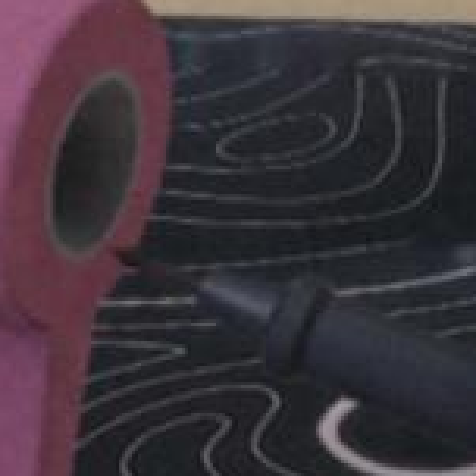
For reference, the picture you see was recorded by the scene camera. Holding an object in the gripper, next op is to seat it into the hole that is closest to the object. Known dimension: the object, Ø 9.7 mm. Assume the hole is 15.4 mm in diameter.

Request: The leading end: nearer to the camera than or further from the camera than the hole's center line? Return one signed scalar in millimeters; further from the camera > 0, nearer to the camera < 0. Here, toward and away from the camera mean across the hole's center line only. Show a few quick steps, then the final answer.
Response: Leading end at (110, 249), hole at (97, 167)
Gap along the axis ≈ 1.3 mm
Pushed straight in, it lands at (98, 245)
Its miss has a component of 21.5 px further from the camera
Scale that way ≈ 4.69 px/mm
Offset = 21.5 / 4.69 = 4.6 mm
=> 4.6

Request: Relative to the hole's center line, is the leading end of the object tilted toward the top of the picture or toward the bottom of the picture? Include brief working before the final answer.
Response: Leading end at (110, 249)
30 mm back along its center line: (416, 377)
If it were straight, that would be at (427, 342)
The difference has a component of 36.9 px toward the bottom of the picture
At about 11.95 px/mm, that's 36.9 / 11.95 = 3.1 mm
Its tail end leans asin(3.1 / 30) = 6° that way, so its leading end points toward the top of the picture
=> Up

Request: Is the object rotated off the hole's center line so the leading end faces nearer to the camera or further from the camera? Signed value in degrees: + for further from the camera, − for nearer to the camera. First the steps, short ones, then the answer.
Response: If it were straight, the object would be seen about 66° from end-on
It's seen about 70° from end-on
Its tail end leans 70 - 66 = 4° further from the camera, so its leading end points nearer to the camera
=> -4
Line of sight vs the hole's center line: 64°
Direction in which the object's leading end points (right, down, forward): [-0.87, -0.39, 0.30]
